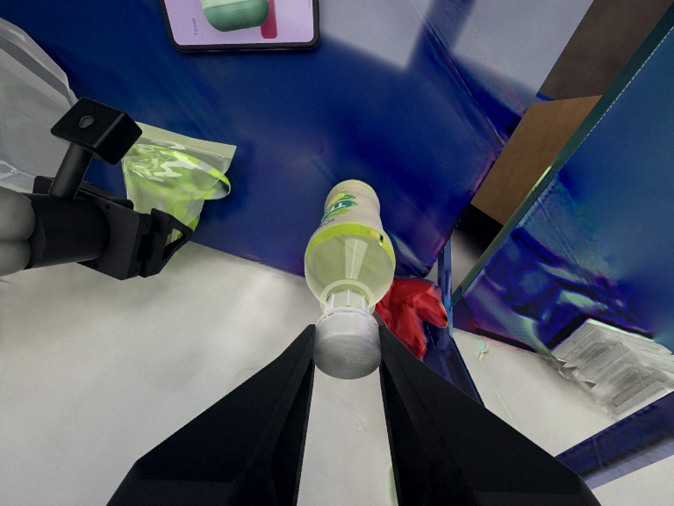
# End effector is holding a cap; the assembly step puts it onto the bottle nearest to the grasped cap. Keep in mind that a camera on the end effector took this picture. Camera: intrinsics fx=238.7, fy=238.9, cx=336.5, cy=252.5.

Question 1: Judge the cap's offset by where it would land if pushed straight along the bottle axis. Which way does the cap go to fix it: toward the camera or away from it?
Away from the camera, 1.9 mm.

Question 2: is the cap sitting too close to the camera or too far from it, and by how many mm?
too close to the camera, 1.9 mm
